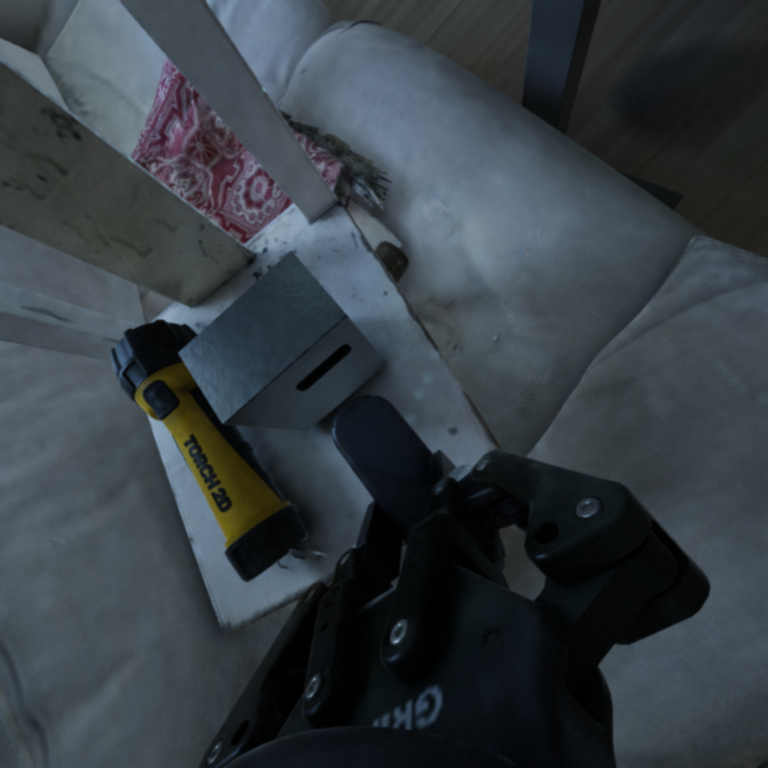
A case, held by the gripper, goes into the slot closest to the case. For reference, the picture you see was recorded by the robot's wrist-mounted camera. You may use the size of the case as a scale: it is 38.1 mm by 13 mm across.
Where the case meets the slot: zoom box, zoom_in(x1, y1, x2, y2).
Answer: zoom_in(240, 280, 530, 570)
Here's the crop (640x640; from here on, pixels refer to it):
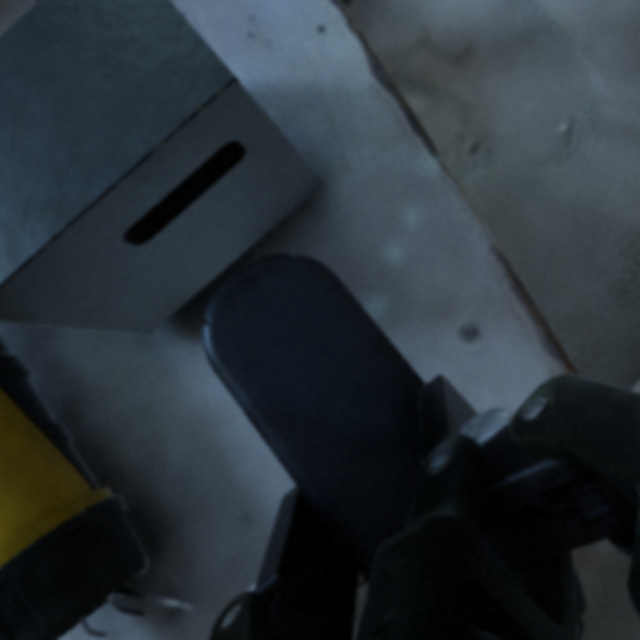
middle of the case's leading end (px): [238, 275]
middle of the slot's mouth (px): [185, 194]
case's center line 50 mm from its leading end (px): [362, 436]
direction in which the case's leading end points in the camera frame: [-0.61, -0.74, 0.26]
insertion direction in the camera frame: [-0.62, -0.74, 0.28]
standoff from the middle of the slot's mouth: 25.0 mm
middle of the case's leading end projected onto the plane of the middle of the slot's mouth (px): [183, 204]
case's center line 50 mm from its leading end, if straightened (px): [363, 436]
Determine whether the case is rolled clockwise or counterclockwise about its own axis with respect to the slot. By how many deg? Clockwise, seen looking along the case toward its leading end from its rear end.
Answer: clockwise, 9°
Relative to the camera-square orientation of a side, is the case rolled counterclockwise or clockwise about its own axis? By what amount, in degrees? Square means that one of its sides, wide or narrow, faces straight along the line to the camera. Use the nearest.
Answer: counterclockwise, 1°
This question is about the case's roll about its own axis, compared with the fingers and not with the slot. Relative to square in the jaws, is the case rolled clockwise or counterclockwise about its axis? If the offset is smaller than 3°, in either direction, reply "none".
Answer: clockwise
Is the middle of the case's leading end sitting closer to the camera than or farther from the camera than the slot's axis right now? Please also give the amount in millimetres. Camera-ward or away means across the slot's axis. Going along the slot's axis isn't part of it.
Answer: farther, 3.8 mm
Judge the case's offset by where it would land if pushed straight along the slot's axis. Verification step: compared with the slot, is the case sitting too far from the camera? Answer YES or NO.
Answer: YES
